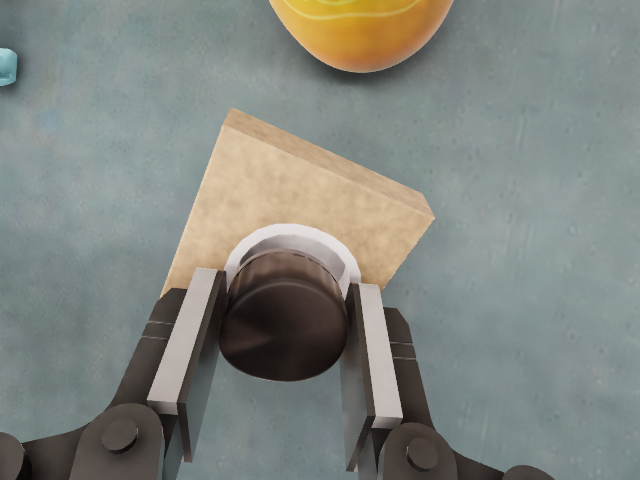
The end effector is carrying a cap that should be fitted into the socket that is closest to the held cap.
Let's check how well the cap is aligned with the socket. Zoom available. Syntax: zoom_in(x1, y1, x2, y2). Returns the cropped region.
zoom_in(180, 170, 420, 410)
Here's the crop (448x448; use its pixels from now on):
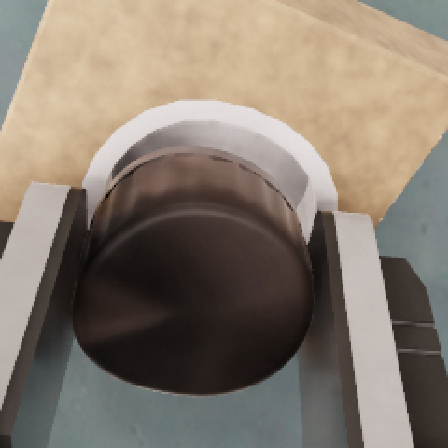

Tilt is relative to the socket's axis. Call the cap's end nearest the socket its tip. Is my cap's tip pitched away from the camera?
Yes.

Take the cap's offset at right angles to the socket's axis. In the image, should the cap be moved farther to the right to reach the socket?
Yes

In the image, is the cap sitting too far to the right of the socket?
No

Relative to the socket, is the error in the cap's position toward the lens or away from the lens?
Away from the lens

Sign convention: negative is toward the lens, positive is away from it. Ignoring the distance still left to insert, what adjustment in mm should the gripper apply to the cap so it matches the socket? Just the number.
-1

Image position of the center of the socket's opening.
(207, 213)

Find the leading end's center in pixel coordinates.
(194, 243)

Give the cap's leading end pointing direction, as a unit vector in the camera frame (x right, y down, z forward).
[-0.06, -0.38, 0.92]

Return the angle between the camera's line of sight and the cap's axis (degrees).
31°

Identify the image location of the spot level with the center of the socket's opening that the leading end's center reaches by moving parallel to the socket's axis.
(195, 216)
